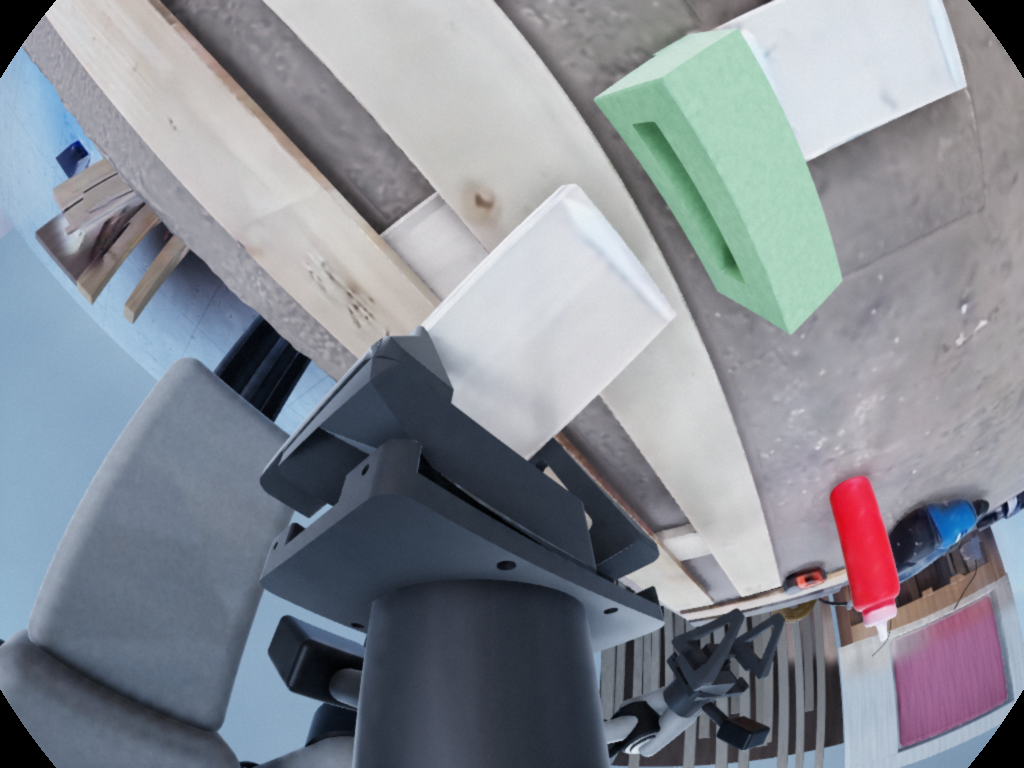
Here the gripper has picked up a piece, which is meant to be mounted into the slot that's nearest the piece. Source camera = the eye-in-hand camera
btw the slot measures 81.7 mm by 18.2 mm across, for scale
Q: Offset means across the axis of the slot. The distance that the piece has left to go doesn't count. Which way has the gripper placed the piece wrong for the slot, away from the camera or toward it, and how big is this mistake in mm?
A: Away from the camera, 17.3 mm.
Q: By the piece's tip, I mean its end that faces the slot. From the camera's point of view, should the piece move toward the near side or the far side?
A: Toward the near side.
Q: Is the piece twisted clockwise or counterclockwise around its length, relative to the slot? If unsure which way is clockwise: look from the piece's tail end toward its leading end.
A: counterclockwise
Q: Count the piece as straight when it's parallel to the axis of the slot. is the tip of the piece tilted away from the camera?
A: yes
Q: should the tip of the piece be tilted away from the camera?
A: no
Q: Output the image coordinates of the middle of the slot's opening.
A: [695, 206]
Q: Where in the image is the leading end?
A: [626, 250]
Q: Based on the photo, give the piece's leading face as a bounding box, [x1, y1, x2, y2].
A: [565, 181, 678, 314]
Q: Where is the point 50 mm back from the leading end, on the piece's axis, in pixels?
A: [547, 330]
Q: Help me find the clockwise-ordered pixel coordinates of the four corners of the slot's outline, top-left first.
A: [631, 124], [654, 121], [746, 284], [722, 272]
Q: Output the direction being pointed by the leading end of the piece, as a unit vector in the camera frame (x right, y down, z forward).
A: [0.70, -0.71, -0.11]
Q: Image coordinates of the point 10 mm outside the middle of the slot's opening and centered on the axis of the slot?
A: [679, 220]
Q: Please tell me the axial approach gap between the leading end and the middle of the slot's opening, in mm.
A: 32.0 mm
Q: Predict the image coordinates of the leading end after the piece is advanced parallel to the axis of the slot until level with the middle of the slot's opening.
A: [677, 207]
